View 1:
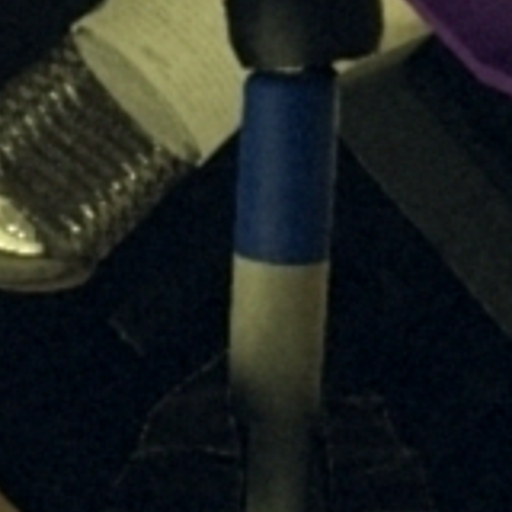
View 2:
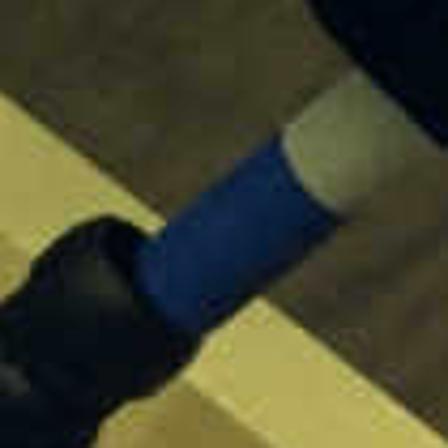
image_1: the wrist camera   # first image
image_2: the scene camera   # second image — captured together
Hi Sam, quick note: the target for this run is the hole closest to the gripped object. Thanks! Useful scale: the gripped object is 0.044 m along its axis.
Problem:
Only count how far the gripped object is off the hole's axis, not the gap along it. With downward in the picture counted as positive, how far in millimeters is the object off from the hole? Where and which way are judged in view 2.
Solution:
+1.8 mm

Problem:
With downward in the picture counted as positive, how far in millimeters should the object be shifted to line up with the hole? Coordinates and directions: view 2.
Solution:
-1.8 mm

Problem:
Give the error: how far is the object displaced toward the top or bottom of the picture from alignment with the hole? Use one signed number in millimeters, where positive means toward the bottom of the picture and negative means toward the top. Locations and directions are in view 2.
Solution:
+1.8 mm

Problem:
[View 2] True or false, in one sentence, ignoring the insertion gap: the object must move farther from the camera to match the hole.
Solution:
True, it must move farther from the camera.

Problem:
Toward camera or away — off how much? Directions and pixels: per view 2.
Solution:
1.7 mm toward the camera.

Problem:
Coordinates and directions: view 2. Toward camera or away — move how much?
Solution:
1.7 mm away from the camera.

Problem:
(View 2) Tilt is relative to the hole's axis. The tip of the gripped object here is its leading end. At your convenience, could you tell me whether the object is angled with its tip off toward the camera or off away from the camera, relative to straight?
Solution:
Away

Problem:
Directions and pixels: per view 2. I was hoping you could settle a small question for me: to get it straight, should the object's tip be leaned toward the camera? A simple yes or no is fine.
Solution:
Yes
